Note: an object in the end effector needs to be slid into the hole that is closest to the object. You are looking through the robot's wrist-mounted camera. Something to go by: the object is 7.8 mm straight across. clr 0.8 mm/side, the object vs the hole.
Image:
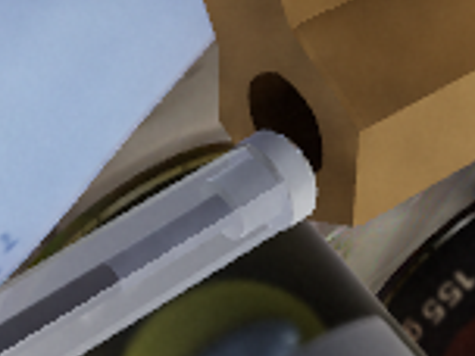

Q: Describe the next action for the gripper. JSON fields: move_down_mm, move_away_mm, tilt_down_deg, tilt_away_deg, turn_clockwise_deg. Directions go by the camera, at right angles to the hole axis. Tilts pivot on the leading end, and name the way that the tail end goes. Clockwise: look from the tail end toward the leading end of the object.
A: {"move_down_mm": -3.3, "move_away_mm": 1.8, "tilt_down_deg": -3, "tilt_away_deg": -1, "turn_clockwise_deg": 0}
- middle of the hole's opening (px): (285, 125)
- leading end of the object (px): (289, 169)
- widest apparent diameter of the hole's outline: 116 px
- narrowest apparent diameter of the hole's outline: 60 px
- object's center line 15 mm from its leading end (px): (141, 259)
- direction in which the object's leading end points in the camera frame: [0.76, -0.47, 0.44]
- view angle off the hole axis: 59 degrees
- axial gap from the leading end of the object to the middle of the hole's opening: 2.6 mm
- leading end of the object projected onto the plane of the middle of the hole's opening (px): (314, 156)
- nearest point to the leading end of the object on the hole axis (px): (260, 138)
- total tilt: 3 degrees
